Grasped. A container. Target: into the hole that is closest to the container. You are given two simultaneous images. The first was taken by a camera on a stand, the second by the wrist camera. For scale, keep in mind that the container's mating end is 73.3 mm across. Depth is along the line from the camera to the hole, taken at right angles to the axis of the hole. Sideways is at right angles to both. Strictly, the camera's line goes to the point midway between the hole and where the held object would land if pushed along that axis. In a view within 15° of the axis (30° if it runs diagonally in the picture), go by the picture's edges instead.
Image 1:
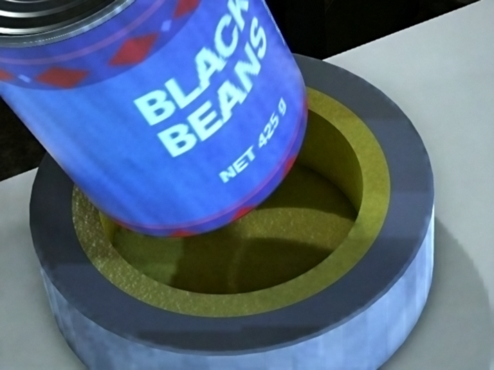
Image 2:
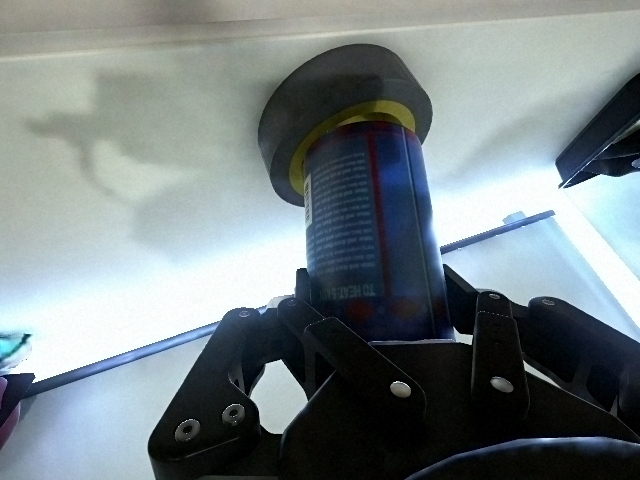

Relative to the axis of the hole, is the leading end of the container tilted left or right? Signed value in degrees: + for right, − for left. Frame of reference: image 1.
13

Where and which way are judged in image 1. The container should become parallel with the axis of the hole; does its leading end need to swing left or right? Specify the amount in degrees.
left, 13 degrees
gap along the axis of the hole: 14.6 mm
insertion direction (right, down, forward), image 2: [-0.35, -0.86, 0.38]
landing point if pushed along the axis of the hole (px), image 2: (352, 143)
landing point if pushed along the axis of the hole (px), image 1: (193, 158)
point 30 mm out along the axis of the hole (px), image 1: (221, 119)
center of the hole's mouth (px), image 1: (230, 188)
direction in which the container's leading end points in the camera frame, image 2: [-0.04, -0.95, 0.31]
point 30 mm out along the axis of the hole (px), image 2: (369, 192)

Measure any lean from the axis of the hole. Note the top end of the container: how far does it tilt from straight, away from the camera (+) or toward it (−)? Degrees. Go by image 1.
-13°

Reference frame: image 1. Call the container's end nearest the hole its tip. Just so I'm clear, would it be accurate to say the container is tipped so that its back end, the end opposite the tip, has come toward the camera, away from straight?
Yes

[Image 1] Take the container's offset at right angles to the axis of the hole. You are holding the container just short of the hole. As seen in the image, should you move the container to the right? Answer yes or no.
Yes

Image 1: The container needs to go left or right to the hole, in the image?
Right
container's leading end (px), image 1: (188, 125)
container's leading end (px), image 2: (360, 159)

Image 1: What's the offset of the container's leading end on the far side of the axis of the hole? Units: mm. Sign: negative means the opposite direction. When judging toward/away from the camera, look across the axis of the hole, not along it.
14.1
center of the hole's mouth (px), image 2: (352, 159)
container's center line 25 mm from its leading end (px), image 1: (162, 85)
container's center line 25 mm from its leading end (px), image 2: (364, 195)

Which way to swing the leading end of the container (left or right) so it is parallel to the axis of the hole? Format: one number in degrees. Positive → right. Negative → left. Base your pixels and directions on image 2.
-19

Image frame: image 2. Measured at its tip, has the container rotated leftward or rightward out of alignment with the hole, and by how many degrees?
Rightward, 19°
